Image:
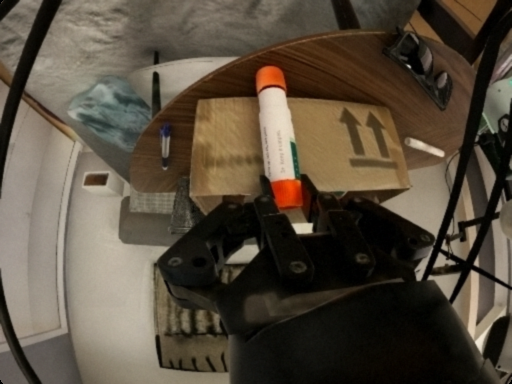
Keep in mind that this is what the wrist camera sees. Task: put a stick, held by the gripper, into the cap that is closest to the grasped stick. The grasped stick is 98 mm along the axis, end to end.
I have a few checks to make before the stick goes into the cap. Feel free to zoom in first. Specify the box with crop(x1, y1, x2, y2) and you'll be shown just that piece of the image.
crop(180, 40, 330, 190)
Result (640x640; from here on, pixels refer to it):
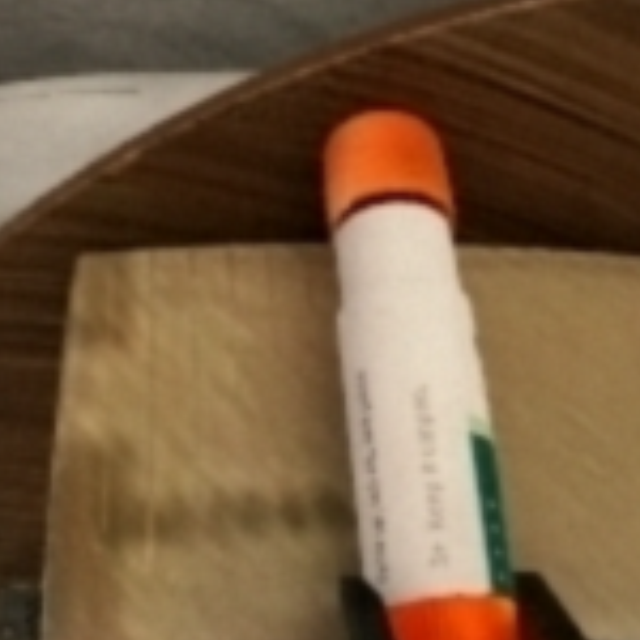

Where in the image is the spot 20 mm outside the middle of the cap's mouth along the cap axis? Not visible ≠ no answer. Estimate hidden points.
(402, 305)

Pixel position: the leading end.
(392, 236)

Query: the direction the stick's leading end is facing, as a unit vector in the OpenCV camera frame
[-0.09, -0.98, 0.18]

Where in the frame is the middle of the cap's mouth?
(392, 230)

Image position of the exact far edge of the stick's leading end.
(396, 267)

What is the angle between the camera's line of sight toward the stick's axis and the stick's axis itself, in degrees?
55

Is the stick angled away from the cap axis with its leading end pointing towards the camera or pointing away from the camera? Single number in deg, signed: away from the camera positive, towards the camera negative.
-6

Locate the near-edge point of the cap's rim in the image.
(387, 191)

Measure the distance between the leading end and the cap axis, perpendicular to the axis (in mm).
0.2
